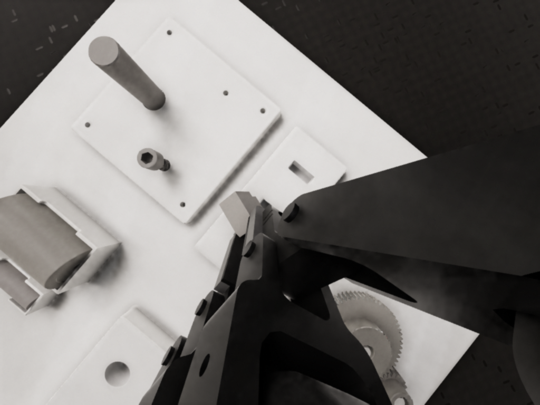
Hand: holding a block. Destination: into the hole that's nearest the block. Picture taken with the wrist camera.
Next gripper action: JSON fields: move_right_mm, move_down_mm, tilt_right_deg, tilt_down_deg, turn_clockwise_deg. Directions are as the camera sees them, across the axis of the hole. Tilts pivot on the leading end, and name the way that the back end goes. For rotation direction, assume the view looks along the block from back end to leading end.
{"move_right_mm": 7.4, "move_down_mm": 1.4, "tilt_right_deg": 21, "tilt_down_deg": -4, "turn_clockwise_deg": 0}
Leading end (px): x=257, y=210
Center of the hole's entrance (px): x=268, y=211
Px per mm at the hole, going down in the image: 1.4
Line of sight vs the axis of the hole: 2°
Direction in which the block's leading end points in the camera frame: [0.35, -0.05, 0.94]
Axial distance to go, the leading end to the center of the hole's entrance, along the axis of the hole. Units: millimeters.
Can't tell exactly when looking along the axis: about 9 to 23 mm. A look from the side would help.
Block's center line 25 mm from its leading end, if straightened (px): x=254, y=211
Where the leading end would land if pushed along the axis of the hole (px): x=258, y=209
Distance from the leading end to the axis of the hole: 7 mm
